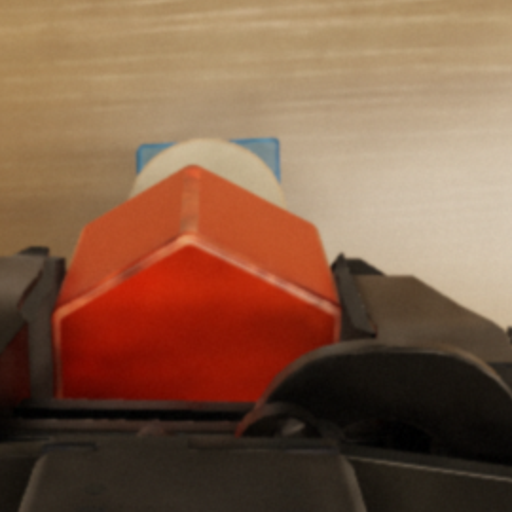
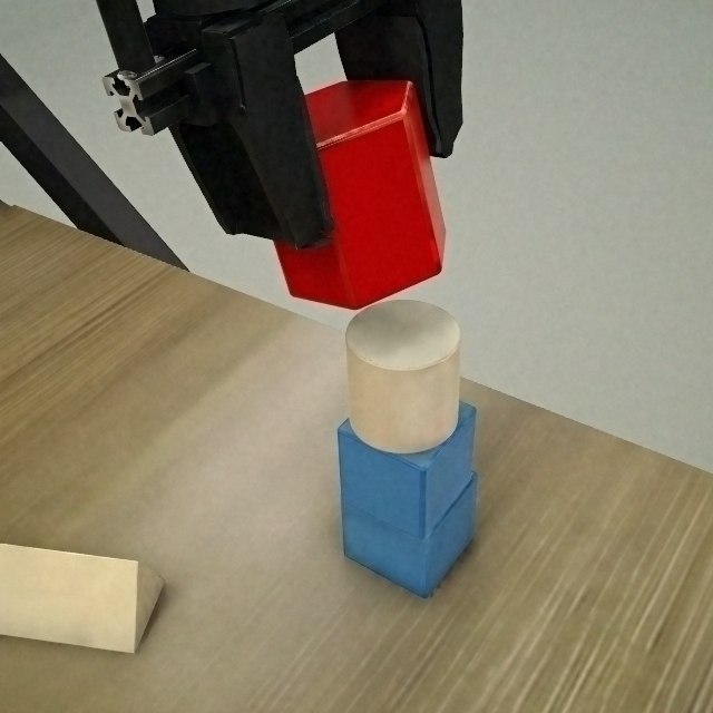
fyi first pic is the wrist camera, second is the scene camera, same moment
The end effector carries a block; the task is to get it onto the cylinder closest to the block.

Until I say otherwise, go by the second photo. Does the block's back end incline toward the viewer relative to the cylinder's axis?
No

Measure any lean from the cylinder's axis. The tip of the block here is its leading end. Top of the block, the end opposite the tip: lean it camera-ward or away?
Camera-ward

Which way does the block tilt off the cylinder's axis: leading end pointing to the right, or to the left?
Right

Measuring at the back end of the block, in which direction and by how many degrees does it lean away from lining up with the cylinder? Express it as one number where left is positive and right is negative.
+12°

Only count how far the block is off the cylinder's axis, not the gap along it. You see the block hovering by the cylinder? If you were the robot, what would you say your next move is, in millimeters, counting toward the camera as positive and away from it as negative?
+6.3 mm

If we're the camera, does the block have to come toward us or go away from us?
toward us
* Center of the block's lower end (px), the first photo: (198, 289)
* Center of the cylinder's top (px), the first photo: (205, 221)
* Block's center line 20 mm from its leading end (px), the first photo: (196, 334)
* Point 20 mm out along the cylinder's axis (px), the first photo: (198, 227)
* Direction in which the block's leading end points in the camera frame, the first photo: [0.03, -0.37, 0.93]
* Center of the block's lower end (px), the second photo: (369, 265)
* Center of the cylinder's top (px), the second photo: (403, 332)
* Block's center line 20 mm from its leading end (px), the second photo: (350, 191)
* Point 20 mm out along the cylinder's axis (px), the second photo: (403, 265)
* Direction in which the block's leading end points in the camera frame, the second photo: [0.23, 0.82, 0.52]
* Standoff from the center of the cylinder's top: 15.8 mm
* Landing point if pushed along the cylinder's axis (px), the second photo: (370, 317)
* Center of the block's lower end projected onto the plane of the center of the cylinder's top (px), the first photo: (203, 280)

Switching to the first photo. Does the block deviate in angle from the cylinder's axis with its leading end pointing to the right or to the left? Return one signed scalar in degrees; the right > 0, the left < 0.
-2
